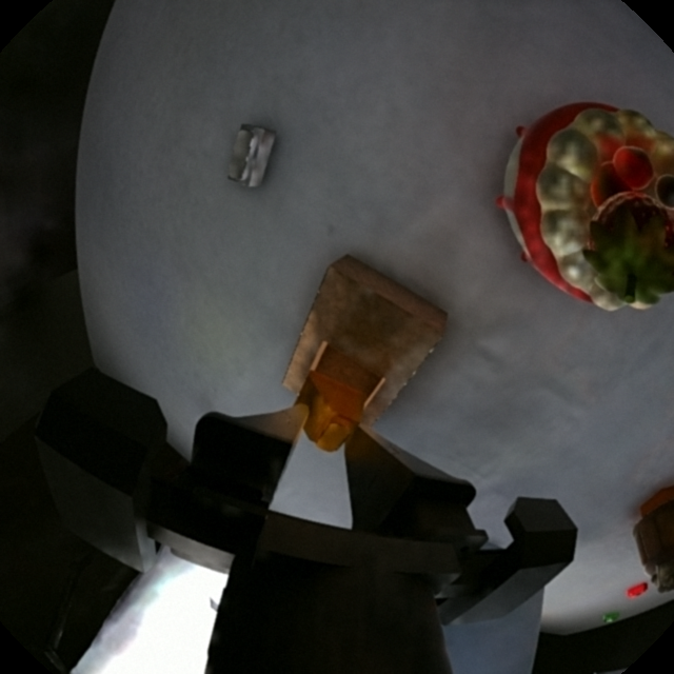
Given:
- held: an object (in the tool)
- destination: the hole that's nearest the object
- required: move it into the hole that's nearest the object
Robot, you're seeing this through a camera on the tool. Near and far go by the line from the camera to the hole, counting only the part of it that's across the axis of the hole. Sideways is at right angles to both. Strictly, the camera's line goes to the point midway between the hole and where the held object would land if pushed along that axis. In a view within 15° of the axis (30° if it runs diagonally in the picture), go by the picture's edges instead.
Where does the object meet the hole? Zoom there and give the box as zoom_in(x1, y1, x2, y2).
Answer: zoom_in(250, 290, 430, 470)
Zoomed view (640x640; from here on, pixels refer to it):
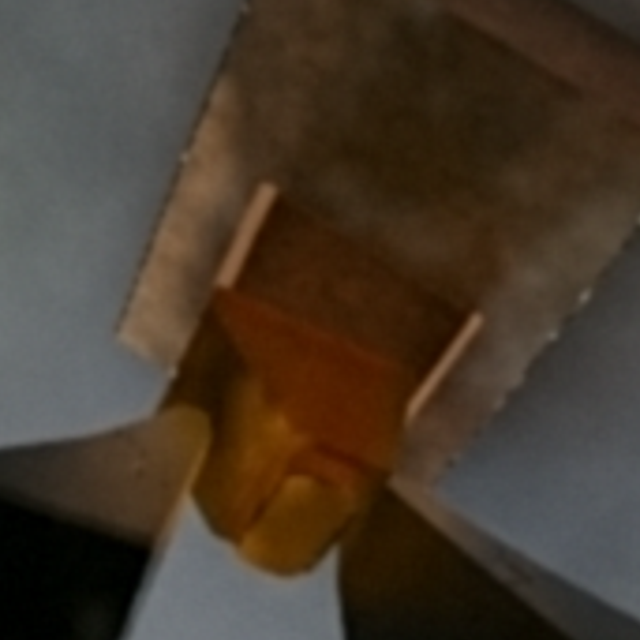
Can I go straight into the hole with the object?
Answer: Not yet. Swing the object's back end 12° left, pivoting on its leading end. Move the object 12 mm toward the camera. Then slide it straight in.
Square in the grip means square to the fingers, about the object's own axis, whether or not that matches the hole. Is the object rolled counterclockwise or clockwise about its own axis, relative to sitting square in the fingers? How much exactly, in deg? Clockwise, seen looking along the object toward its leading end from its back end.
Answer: 2° clockwise
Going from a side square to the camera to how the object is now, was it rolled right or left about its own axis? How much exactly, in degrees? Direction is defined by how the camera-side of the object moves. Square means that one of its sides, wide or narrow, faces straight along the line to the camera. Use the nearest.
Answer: 8° right
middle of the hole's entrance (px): (324, 330)
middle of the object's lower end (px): (280, 390)
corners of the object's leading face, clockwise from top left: (217, 280), (418, 370), (335, 483), (158, 405)
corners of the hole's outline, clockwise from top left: (262, 179), (484, 316), (378, 460), (188, 340)
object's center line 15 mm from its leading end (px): (255, 464)
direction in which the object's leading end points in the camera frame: [0.22, -0.57, 0.79]
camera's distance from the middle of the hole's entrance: 16.0 cm
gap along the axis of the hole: 4 mm
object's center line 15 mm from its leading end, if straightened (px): (237, 453)
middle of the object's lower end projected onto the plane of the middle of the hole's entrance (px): (290, 375)
